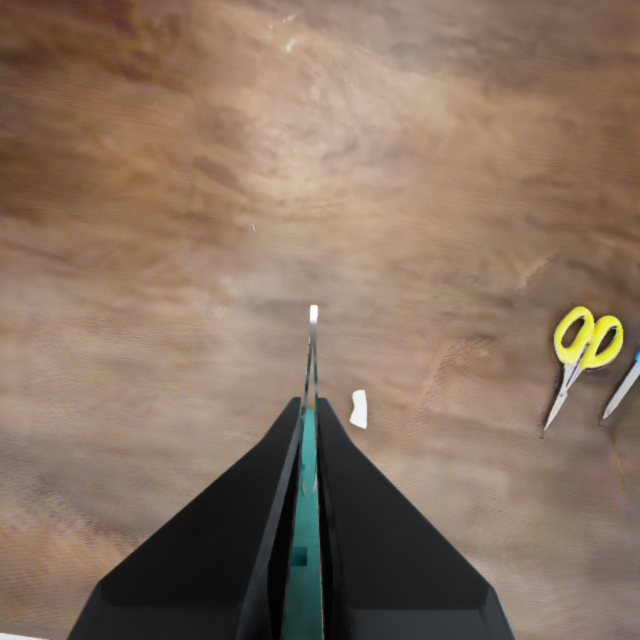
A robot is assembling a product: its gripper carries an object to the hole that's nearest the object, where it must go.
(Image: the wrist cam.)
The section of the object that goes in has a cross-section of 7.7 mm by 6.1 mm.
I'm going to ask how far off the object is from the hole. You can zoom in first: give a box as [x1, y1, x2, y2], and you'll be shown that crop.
[210, 390, 400, 580]
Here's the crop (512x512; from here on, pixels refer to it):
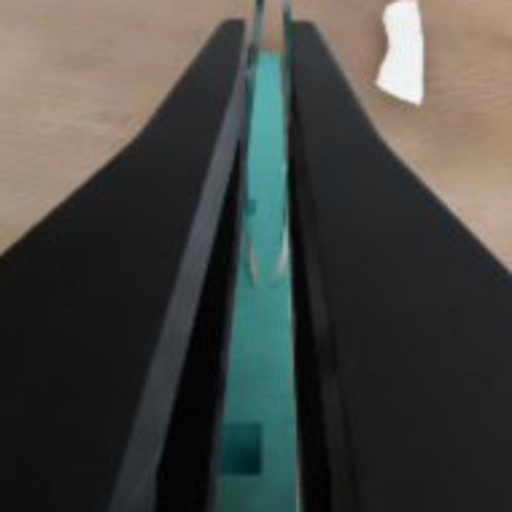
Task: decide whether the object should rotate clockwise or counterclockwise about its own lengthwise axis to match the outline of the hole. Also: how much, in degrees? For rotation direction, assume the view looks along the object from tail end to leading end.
0°
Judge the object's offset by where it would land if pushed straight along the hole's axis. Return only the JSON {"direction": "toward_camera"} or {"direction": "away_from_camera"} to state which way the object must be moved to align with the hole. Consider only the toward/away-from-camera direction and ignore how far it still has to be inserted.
{"direction": "toward_camera"}
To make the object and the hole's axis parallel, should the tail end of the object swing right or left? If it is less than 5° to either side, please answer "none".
none
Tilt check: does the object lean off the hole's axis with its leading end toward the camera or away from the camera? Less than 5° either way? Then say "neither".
away
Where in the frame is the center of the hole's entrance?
(229, 447)
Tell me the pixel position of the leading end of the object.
(263, 279)
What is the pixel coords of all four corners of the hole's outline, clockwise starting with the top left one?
(198, 422), (262, 422), (262, 475), (194, 475)
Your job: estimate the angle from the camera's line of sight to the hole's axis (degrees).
40°
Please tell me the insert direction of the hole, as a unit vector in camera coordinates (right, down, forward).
[-0.05, 0.97, 0.22]
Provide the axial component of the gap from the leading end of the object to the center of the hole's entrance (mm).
29.2 mm
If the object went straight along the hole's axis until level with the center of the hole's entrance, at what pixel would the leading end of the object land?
(256, 437)
